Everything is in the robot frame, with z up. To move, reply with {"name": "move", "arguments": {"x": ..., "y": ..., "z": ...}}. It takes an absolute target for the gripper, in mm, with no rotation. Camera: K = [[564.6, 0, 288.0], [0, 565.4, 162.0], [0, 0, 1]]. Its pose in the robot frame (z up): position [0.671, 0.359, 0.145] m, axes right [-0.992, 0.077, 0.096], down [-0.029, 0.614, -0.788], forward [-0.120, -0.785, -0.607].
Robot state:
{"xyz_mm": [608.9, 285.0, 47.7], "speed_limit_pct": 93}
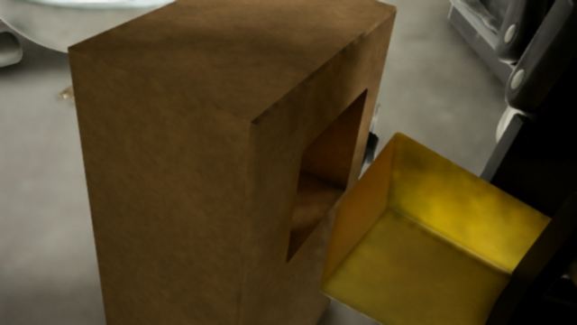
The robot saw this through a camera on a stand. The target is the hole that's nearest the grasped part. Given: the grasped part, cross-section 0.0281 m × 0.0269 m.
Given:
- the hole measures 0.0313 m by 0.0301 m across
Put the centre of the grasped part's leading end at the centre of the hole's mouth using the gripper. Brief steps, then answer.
Now at [608.9, 285.0, 47.7]
Move by [5.5, -8.7, 1.9]
x: 608.9 + 5.5 = 614.4
y: 285.0 - 8.7 = 276.3
z: 47.7 + 1.9 = 49.6
Answer: {"name": "move", "arguments": {"x": 614.4, "y": 276.3, "z": 49.6}}
